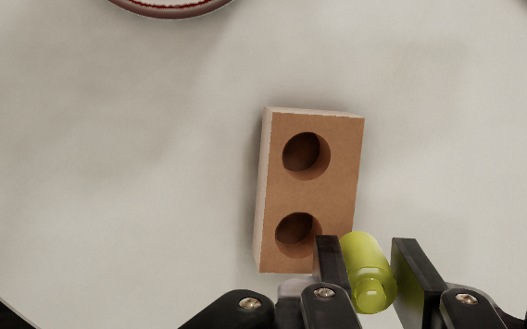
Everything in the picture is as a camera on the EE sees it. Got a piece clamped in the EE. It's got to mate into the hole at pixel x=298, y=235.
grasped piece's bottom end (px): (356, 249)
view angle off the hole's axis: 24 deg
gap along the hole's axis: 0.028 m
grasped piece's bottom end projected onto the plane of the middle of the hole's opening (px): (334, 224)
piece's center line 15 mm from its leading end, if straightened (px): (372, 266)
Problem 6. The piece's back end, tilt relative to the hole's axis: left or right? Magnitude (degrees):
10 deg left
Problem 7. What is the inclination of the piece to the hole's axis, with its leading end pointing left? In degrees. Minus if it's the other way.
-10
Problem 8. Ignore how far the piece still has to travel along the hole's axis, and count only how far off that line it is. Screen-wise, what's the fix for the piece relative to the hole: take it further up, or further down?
Take it further down on the screen.
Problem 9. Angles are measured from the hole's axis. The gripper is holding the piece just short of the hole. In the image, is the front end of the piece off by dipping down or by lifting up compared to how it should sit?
up
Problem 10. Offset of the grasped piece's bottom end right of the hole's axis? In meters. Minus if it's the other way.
0.015
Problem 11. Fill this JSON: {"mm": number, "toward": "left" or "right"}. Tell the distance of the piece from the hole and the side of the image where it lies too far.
{"mm": 15, "toward": "right"}
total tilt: 14 deg
